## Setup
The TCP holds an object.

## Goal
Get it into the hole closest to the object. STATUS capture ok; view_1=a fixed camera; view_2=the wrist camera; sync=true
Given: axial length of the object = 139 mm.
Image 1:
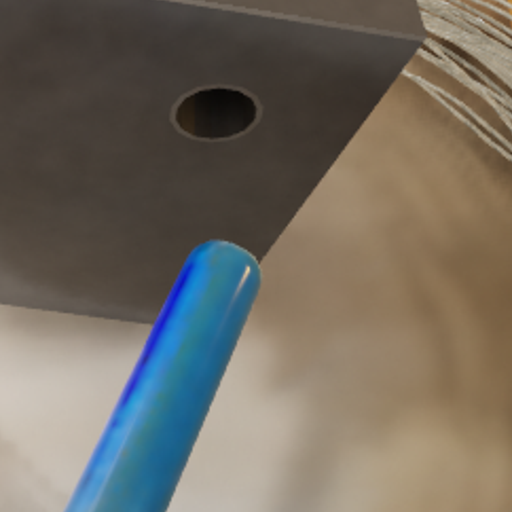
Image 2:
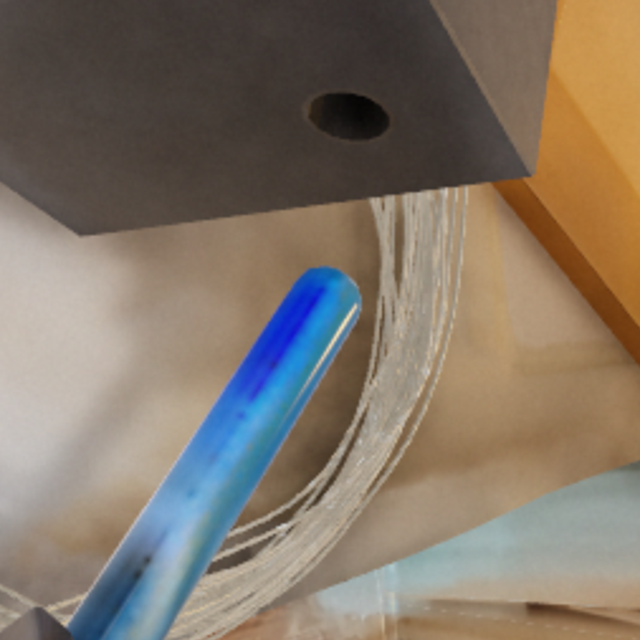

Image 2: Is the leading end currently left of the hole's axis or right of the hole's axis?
Right

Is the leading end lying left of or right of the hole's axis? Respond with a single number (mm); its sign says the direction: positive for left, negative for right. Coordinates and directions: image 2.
-3

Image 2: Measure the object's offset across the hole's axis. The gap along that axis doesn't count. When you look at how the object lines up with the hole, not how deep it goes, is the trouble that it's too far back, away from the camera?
No

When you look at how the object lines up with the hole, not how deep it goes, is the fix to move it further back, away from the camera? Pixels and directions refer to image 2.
Yes

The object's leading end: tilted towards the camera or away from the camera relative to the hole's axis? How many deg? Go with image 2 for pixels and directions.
Away, 16 degrees

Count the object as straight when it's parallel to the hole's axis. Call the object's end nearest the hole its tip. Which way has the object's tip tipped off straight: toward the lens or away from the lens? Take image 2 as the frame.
Away from the lens, by 16°.
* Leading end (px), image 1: x=232, y=254
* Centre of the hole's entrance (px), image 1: x=215, y=114
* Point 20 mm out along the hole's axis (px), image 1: x=221, y=232
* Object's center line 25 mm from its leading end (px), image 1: x=144, y=443
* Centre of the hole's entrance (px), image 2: x=348, y=117
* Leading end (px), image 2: x=336, y=284
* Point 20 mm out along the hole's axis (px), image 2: x=322, y=250
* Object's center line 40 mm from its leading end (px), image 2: x=172, y=541
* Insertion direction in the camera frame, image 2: [0.21, -0.94, 0.27]
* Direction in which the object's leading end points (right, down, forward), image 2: [0.50, -0.73, 0.47]
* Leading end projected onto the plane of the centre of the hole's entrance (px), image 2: x=369, y=113
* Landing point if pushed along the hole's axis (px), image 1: x=223, y=100
